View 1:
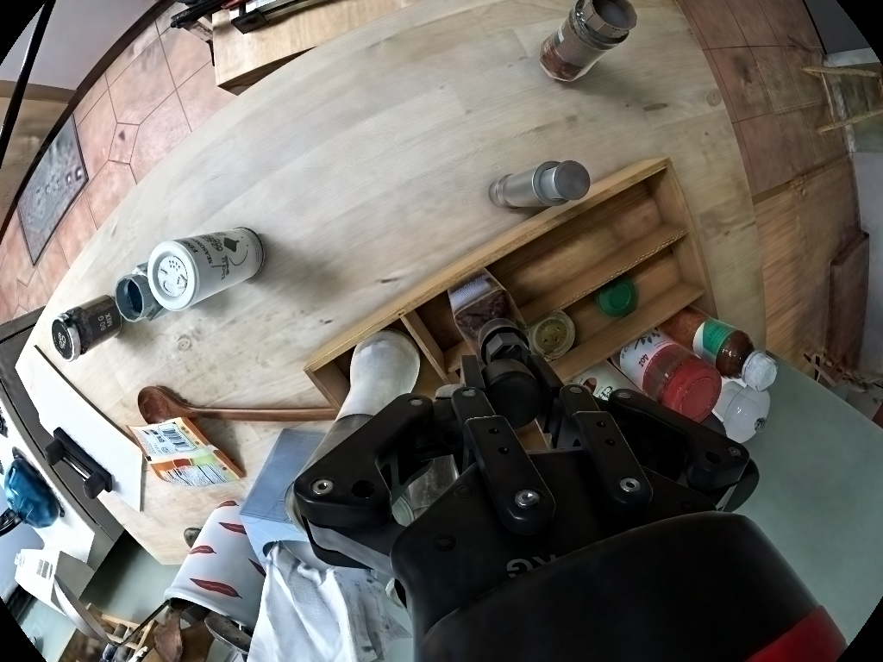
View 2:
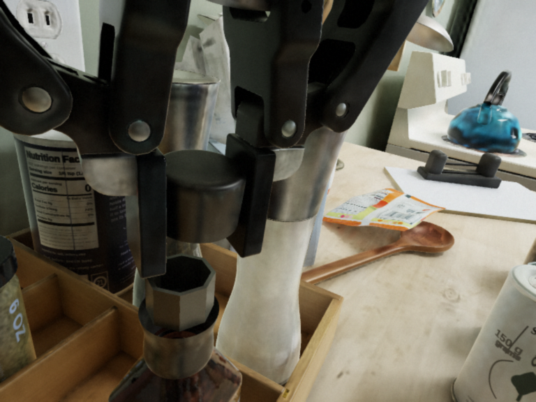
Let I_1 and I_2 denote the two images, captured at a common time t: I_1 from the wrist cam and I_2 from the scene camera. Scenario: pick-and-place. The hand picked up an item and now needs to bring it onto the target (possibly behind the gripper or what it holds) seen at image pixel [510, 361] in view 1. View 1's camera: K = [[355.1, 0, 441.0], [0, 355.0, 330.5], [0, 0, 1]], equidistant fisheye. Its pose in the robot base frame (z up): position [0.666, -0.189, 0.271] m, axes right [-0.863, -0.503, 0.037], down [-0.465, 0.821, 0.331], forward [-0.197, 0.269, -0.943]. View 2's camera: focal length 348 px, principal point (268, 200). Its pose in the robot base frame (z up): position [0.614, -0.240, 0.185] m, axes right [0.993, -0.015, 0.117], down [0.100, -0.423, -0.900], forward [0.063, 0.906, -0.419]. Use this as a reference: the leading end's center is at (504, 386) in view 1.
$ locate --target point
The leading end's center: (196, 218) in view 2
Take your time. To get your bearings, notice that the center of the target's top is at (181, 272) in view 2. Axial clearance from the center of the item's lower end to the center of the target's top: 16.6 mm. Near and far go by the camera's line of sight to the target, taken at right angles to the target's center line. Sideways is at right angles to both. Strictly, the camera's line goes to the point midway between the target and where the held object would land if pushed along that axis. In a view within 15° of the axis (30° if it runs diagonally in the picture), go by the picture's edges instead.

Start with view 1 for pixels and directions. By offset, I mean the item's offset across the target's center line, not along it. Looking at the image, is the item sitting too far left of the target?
Yes
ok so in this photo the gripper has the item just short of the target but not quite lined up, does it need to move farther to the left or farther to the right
farther to the right
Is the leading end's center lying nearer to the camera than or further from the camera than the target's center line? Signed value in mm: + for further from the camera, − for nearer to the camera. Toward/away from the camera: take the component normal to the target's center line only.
+1.1
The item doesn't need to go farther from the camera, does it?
No, it doesn't.
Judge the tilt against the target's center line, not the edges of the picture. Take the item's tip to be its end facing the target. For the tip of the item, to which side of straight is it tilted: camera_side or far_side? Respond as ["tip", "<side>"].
["tip", "far_side"]
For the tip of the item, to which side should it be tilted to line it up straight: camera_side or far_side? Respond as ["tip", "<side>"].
["tip", "camera_side"]
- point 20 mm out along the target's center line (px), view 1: (520, 380)
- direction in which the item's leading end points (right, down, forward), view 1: [-0.03, -0.24, 0.97]
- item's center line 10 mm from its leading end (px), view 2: (198, 191)
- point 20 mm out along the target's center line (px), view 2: (181, 218)
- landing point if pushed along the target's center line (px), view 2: (195, 260)
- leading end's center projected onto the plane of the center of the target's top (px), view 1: (497, 370)
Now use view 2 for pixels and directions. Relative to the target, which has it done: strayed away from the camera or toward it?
away
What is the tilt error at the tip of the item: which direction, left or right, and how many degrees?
Left, 2.4°
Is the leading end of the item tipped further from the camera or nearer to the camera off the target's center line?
further
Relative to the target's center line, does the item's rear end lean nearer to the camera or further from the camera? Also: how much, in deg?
nearer, 4.8°
